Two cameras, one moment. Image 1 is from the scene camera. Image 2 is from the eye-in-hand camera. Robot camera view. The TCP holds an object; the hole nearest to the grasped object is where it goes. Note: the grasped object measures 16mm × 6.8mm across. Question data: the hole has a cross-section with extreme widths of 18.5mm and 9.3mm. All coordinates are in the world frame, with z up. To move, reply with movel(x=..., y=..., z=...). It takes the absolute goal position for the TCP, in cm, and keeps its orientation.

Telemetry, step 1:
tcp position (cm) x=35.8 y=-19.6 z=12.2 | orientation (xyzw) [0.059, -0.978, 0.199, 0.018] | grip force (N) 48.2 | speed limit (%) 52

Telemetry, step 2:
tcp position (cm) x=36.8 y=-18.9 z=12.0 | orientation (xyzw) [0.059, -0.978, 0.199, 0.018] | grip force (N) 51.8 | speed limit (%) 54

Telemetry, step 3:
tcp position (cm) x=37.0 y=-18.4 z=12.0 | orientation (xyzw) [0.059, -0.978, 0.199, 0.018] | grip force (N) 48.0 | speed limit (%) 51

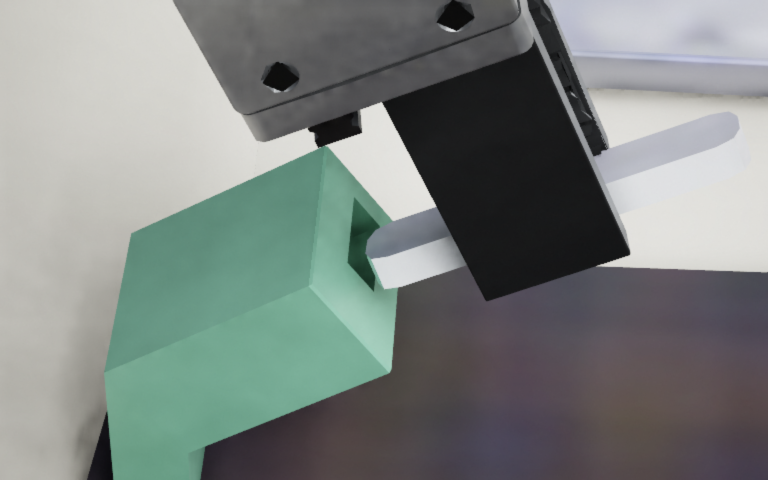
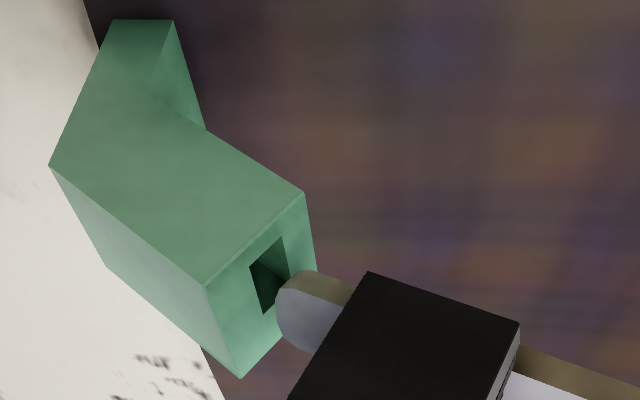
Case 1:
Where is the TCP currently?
x=37.0 y=-18.4 z=12.0
